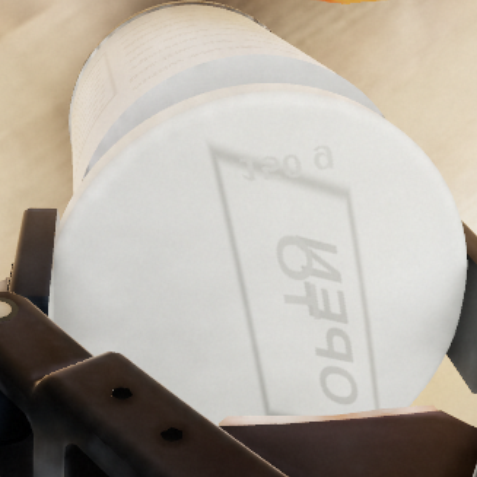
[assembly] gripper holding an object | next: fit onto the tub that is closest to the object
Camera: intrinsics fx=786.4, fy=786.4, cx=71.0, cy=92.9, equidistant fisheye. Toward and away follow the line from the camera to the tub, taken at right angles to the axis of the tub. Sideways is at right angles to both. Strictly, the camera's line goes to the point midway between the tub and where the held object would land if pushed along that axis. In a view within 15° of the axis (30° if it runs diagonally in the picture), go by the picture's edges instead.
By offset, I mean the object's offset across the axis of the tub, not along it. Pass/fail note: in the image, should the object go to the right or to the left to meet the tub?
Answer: To the right
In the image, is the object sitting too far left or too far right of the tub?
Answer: Left
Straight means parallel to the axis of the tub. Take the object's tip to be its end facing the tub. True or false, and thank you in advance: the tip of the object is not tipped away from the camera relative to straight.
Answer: False
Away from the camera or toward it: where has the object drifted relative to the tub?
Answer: Away from it
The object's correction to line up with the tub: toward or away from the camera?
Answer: Toward
